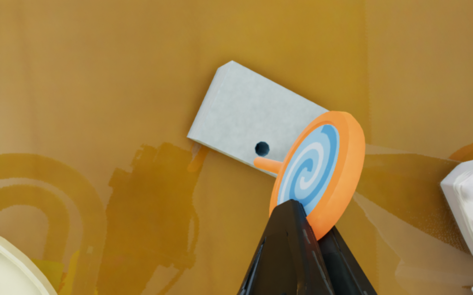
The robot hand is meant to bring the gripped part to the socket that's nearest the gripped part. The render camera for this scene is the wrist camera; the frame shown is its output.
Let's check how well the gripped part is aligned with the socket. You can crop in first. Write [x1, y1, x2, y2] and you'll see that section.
[210, 100, 310, 200]
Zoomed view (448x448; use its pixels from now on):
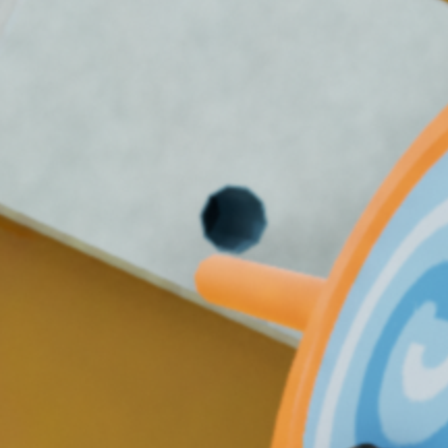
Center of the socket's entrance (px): (233, 219)
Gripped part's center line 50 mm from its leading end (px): (433, 338)
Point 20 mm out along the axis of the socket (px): (304, 233)
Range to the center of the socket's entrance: 19.1 cm
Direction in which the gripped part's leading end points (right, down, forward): [-0.25, -0.05, 0.97]
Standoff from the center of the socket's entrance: 9.8 mm
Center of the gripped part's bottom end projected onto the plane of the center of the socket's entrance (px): (184, 268)

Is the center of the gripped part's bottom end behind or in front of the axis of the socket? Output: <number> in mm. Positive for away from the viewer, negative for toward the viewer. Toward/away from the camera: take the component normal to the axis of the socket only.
-3.7

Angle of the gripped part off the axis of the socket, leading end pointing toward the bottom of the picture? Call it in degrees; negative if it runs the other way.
1

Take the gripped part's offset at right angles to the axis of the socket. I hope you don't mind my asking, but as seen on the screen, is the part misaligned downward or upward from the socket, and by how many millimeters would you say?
Downward, 5.9 mm

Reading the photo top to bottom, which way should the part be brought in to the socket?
Toward the top

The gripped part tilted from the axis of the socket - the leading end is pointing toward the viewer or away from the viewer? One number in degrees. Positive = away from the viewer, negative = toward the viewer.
0
